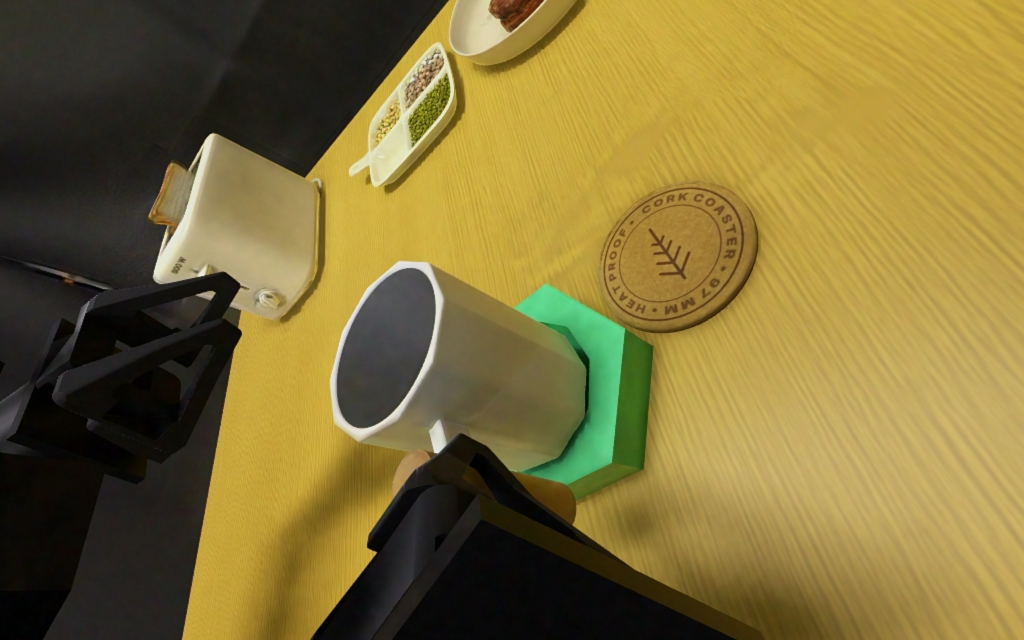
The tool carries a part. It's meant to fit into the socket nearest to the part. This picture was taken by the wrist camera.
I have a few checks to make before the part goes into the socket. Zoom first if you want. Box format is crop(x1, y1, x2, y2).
crop(300, 230, 700, 630)
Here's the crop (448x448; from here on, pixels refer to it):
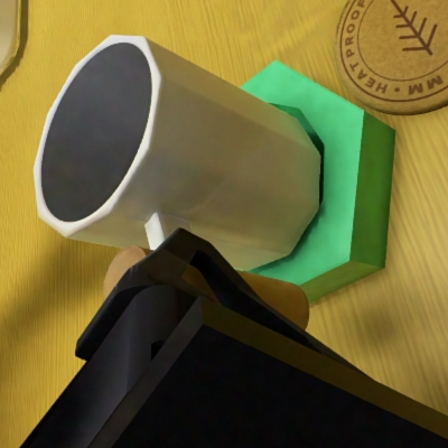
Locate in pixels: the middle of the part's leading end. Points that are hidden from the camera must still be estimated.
(258, 187)
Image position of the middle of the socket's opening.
(256, 178)
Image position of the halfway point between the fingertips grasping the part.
(176, 268)
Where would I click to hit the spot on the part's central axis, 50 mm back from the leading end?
(189, 164)
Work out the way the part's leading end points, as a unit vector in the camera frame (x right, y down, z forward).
[0.66, 0.34, 0.67]
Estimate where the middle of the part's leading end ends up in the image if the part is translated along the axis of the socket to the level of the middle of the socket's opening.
(260, 188)
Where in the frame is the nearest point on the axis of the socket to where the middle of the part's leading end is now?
(254, 177)
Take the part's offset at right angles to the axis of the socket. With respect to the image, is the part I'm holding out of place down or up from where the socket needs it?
down
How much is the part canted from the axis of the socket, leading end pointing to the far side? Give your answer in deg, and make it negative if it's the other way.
-1
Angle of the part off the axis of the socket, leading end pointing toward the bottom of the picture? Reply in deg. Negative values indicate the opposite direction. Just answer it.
1
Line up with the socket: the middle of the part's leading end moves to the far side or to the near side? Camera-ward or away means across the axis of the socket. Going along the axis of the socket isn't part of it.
far side
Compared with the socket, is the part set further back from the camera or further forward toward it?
Further forward
